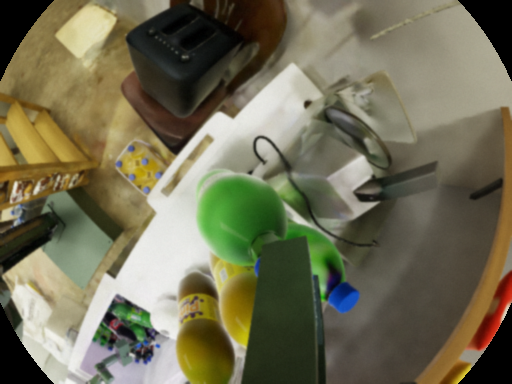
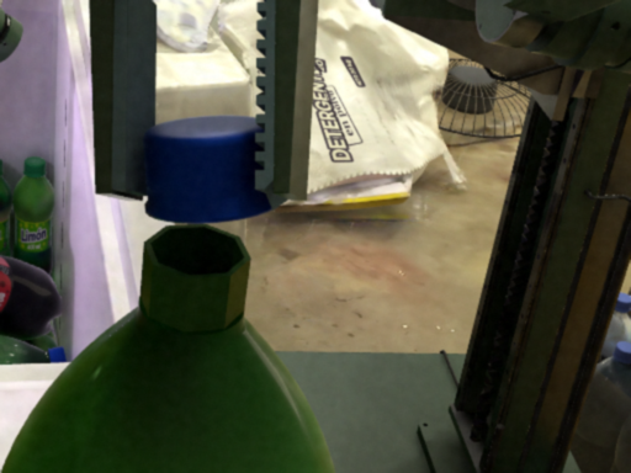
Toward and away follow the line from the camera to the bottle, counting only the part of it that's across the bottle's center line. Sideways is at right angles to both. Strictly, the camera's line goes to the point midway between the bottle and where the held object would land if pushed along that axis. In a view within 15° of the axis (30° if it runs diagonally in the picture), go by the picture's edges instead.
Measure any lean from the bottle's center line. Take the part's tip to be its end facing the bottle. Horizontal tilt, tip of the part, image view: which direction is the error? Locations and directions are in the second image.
Right

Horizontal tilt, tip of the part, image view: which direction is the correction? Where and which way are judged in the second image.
Left

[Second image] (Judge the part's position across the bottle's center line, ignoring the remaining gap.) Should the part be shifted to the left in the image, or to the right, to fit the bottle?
It should be shifted to the left.

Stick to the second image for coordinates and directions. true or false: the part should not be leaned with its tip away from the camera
false
